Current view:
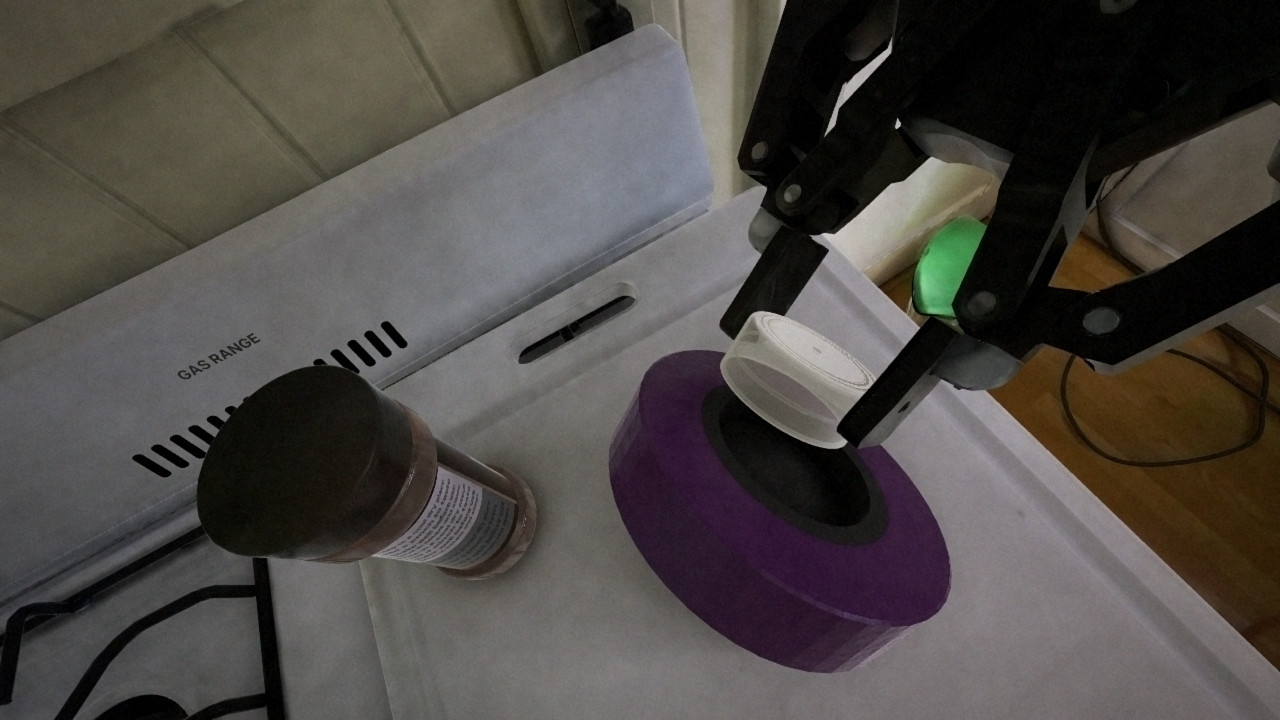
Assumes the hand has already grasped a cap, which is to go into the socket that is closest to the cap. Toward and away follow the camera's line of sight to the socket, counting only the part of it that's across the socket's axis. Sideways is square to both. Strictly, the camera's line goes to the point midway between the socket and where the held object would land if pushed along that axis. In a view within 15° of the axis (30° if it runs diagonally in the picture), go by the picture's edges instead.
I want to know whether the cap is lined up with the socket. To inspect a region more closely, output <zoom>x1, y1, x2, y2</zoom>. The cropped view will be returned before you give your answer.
<zoom>650, 280, 970, 600</zoom>
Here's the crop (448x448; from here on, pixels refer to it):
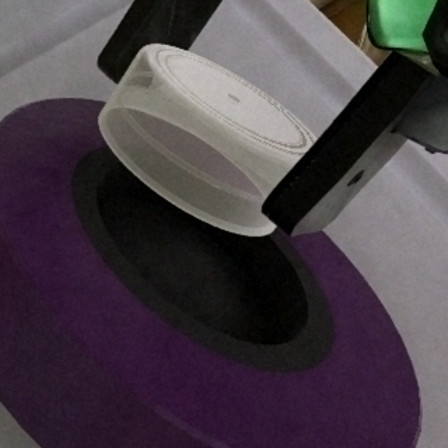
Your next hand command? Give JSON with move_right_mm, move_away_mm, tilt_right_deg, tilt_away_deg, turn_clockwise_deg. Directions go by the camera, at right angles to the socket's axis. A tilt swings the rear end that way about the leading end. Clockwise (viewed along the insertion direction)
{"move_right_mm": 11.9, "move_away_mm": -13.6, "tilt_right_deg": 1, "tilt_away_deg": -4, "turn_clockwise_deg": 0}
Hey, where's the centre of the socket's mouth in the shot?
(201, 242)
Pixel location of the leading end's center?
(186, 165)
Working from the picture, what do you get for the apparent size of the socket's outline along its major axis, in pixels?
255
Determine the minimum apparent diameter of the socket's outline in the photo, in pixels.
116
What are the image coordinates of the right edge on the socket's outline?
(307, 322)
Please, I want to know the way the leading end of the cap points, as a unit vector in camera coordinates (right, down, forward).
[-0.43, 0.80, 0.43]
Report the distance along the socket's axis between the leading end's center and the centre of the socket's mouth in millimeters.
5.5 mm
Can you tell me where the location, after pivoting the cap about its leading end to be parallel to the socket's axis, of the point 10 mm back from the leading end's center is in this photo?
(211, 130)
